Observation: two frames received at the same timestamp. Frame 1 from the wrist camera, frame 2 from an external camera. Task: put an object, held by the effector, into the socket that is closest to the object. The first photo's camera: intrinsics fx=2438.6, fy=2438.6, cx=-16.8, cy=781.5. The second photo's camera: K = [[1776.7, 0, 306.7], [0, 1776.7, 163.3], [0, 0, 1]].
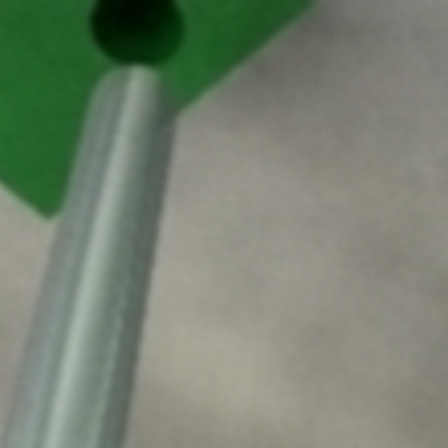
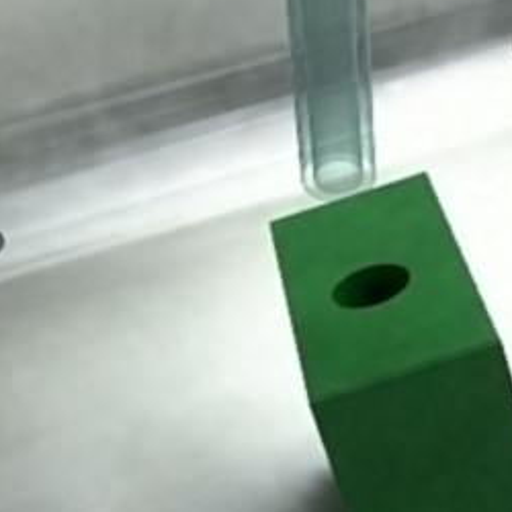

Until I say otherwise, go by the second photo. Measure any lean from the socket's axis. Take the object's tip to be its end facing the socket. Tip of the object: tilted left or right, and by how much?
Left by 11°
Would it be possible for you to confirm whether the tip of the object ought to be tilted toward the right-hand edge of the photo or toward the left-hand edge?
It ought to be tilted toward the right-hand edge.
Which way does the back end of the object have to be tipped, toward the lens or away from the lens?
Away from the lens
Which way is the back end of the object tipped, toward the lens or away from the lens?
Toward the lens
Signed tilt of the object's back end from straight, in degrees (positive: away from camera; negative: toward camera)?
-18°
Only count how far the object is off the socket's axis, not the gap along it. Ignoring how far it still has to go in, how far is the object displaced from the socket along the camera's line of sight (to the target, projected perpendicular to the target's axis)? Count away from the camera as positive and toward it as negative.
-4 mm
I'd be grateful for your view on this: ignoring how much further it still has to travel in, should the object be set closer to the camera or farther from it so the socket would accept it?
farther
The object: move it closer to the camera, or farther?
Farther
